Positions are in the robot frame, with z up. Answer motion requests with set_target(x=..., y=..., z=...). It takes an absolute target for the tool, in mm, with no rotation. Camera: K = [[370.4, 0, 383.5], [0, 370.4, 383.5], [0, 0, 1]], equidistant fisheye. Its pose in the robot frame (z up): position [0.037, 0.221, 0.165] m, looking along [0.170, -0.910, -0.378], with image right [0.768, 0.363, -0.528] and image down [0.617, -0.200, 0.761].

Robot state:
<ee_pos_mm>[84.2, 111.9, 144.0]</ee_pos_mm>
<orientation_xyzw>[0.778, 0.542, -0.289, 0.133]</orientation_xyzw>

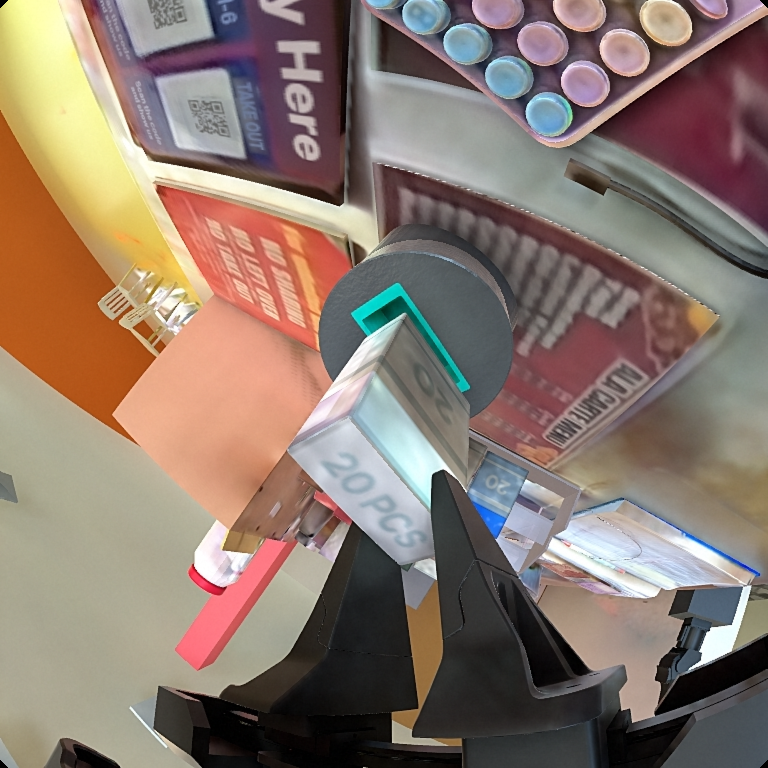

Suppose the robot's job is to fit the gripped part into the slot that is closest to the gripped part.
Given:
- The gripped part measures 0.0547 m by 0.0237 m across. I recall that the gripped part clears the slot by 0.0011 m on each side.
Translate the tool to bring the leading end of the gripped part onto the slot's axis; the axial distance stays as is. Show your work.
Now at [84.2, 111.9, 144.0]
Move by [-4.6, -4.6, 3.2]
x: 84.2 - 4.6 = 79.6
y: 111.9 - 4.6 = 107.3
z: 144.0 + 3.2 = 147.2
Answer: set_target(x=79.6, y=107.3, z=147.2)
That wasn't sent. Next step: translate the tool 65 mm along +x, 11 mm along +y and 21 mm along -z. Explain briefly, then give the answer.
Now at [84.2, 111.9, 144.0]
Move by [65.0, 11.0, -21.0]
x: 84.2 + 65.0 = 149.2
y: 111.9 + 11.0 = 122.9
z: 144.0 - 21.0 = 123.0
Answer: set_target(x=149.2, y=122.9, z=123.0)
